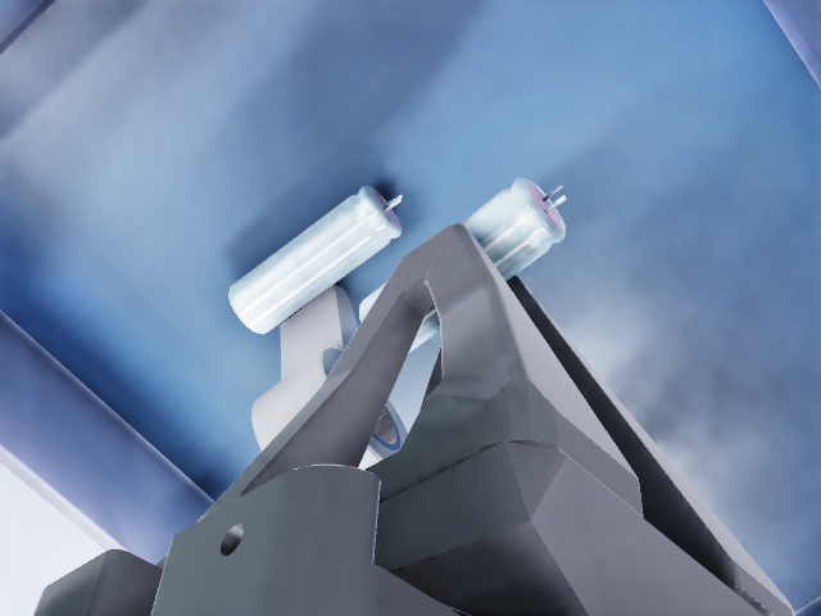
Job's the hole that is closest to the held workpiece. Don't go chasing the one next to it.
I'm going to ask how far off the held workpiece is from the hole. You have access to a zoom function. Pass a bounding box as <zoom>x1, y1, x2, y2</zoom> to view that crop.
<zoom>230, 180, 590, 540</zoom>
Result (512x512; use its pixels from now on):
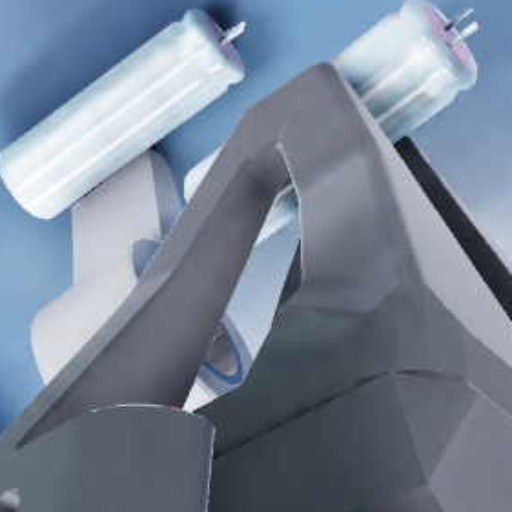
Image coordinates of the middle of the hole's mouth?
(199, 324)
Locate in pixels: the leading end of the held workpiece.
(215, 214)
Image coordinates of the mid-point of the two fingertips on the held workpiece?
(329, 126)
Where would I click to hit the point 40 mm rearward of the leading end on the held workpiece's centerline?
(444, 38)
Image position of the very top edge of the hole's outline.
(163, 274)
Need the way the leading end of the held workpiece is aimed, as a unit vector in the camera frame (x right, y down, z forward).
[-0.73, 0.56, 0.39]
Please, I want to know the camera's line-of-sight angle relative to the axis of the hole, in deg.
73°
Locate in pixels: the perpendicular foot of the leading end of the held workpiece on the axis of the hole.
(258, 281)
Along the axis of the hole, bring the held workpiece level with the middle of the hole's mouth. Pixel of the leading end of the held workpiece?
(157, 256)
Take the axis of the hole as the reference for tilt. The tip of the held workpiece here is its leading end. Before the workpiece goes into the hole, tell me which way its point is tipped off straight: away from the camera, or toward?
Away
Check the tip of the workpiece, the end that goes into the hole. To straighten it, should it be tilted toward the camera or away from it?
Toward the camera
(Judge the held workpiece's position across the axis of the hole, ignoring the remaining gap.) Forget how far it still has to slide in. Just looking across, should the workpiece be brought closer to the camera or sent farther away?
closer
